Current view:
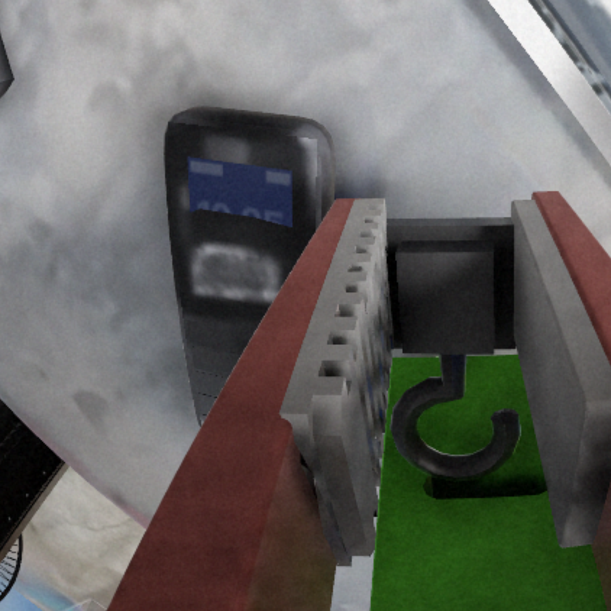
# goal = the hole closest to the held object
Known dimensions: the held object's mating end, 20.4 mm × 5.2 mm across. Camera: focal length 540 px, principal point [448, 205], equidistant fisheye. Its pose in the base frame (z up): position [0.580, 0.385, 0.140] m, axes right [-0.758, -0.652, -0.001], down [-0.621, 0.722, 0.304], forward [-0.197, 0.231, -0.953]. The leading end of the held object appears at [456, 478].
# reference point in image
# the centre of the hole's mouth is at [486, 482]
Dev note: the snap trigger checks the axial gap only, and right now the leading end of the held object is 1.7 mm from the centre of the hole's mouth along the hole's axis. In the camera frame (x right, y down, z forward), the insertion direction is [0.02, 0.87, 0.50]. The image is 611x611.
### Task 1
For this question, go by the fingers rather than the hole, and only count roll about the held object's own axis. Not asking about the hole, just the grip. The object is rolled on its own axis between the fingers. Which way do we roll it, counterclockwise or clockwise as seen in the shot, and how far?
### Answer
Counterclockwise, 6°
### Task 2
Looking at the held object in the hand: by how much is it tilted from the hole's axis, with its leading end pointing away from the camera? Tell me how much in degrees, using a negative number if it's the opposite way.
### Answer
-17
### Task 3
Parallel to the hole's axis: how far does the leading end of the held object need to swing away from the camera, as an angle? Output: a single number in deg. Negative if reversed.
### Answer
+17
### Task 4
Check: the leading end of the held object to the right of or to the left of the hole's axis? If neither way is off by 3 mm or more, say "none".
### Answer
Left
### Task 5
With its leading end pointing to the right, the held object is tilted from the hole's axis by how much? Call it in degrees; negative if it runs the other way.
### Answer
+1
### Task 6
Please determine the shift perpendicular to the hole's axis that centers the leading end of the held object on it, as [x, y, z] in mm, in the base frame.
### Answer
[-3.7, -3.3, 0.0]
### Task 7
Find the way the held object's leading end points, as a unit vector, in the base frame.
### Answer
[-0.67, 0.73, 0.08]
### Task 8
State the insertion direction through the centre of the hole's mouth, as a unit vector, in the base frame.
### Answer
[-0.65, 0.73, -0.21]
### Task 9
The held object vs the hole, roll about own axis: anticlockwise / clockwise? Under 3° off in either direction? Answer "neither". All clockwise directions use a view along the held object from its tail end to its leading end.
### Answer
Clockwise
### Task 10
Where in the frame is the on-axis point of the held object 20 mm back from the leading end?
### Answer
[453, 377]
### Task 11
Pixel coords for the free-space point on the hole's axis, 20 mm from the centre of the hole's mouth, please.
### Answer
[491, 410]
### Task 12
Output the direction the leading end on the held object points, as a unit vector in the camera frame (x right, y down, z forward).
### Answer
[0.03, 0.97, 0.23]
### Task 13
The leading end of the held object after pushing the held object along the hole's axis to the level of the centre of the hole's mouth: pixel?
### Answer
[456, 483]
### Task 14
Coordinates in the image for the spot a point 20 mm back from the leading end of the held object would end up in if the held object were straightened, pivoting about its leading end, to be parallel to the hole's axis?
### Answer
[454, 403]
